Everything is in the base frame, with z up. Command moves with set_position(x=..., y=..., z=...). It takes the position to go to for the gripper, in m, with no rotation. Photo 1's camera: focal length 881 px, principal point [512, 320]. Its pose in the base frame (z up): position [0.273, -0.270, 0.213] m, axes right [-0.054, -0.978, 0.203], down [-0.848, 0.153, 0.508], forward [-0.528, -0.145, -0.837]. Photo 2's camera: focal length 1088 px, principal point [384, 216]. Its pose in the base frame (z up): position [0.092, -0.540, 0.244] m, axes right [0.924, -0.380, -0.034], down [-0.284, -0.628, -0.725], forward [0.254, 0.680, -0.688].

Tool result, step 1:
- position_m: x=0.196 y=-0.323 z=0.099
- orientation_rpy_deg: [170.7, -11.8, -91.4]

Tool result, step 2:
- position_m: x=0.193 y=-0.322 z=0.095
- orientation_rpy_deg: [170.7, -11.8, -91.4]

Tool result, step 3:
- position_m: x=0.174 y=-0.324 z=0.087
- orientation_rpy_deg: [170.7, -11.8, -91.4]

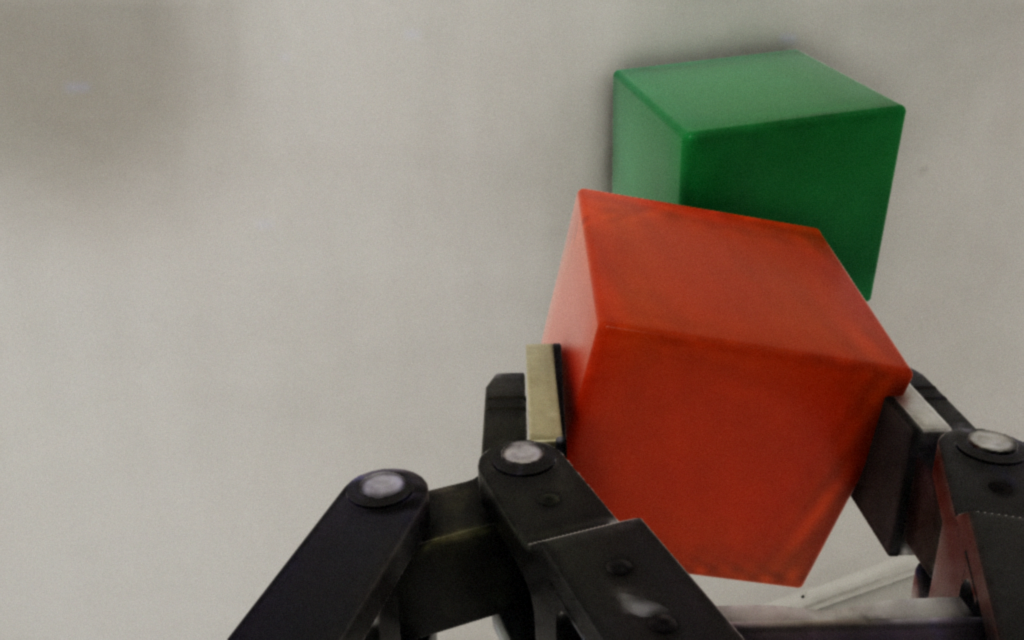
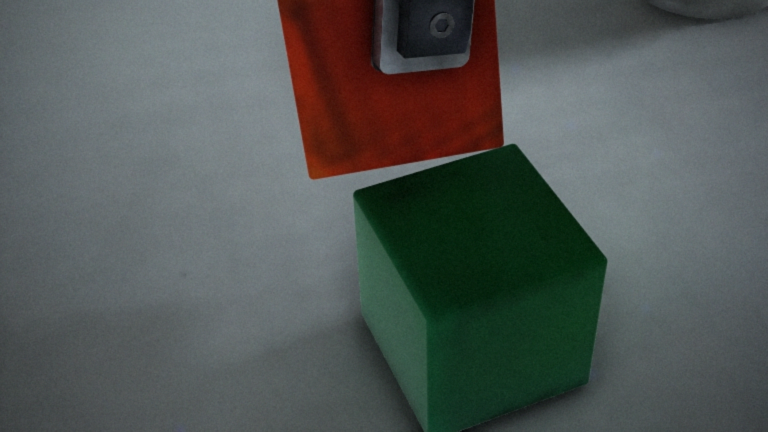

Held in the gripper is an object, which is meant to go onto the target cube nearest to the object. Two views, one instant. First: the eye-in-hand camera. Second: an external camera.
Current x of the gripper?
0.174 m

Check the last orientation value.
[170.7, -11.8, -91.4]
